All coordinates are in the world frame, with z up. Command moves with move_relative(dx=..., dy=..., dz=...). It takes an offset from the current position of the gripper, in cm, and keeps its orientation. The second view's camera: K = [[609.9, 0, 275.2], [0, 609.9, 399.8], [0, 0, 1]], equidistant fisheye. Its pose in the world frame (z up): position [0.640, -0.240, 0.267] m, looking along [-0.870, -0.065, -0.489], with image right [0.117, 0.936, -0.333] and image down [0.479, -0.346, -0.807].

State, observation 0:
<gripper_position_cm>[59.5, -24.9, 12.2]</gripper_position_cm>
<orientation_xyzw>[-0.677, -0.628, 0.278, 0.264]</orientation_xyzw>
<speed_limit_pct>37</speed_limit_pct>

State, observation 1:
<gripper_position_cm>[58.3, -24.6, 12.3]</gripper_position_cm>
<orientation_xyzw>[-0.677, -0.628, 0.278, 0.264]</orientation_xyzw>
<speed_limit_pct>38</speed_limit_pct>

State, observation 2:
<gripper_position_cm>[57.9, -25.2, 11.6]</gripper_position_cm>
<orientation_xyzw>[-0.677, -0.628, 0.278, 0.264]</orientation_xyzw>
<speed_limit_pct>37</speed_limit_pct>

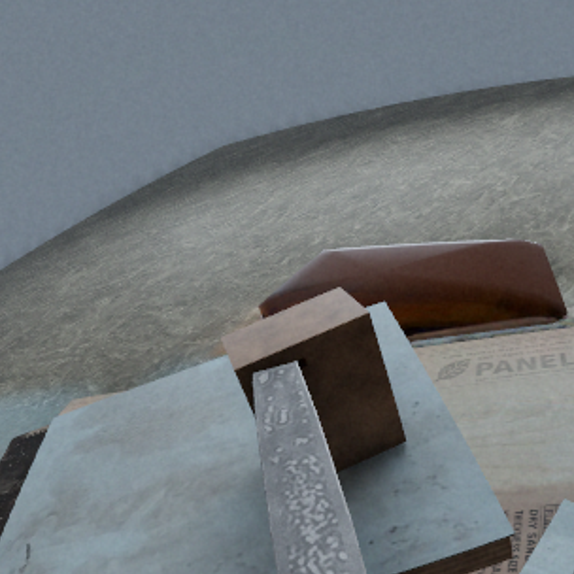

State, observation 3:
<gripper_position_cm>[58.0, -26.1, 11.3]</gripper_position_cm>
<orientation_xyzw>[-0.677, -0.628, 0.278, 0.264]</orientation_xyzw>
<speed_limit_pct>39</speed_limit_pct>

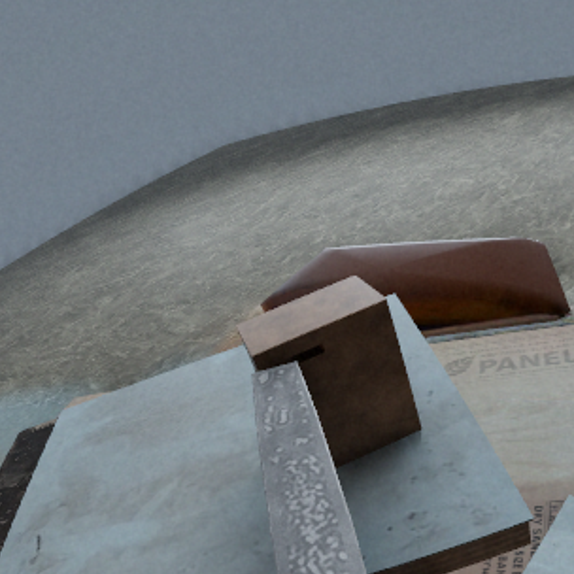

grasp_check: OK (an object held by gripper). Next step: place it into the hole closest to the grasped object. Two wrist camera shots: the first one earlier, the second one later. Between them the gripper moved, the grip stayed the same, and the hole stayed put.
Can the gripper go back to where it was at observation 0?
move_relative(dx=1.5, dy=1.2, dz=0.9)
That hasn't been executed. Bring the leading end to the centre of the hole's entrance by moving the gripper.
move_relative(dx=-0.5, dy=1.1, dz=-0.1)
